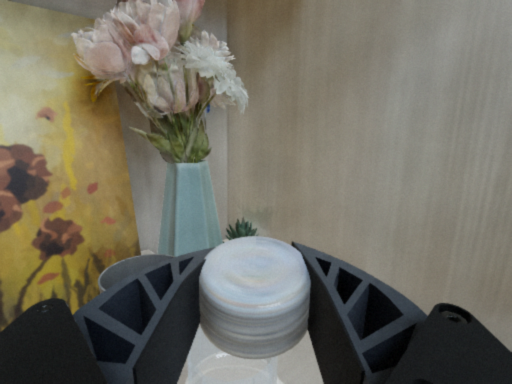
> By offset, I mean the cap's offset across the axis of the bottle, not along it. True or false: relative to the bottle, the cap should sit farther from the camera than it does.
True
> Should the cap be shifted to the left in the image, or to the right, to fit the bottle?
It should be shifted to the left.
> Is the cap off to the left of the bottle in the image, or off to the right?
It's off to the right.
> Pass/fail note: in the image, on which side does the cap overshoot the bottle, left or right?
Right
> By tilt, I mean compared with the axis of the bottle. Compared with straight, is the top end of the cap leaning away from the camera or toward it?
Toward
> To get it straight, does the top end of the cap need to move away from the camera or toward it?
Away
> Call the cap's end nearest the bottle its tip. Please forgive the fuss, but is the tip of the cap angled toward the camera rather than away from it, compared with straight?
No
